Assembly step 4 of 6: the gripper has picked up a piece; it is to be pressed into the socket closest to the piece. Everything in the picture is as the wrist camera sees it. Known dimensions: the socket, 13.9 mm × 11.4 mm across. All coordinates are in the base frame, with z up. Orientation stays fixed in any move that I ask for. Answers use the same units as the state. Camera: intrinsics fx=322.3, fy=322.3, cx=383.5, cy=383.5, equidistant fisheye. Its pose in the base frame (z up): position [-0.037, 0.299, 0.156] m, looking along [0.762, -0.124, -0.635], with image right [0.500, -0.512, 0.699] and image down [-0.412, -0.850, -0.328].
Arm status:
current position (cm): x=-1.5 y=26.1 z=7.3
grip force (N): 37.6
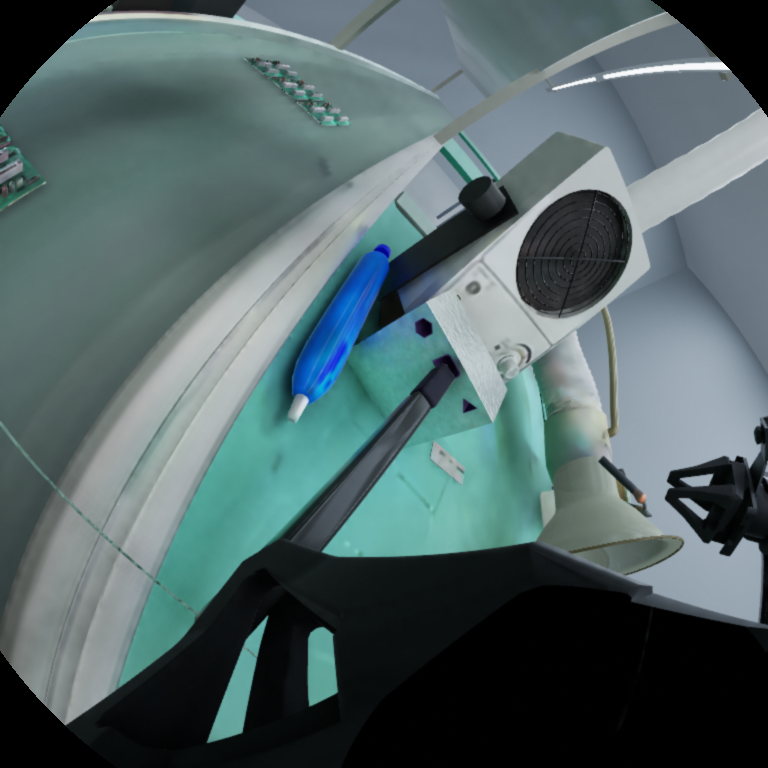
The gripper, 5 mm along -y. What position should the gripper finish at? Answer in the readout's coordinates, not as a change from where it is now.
x=-1.5 y=25.6 z=7.3
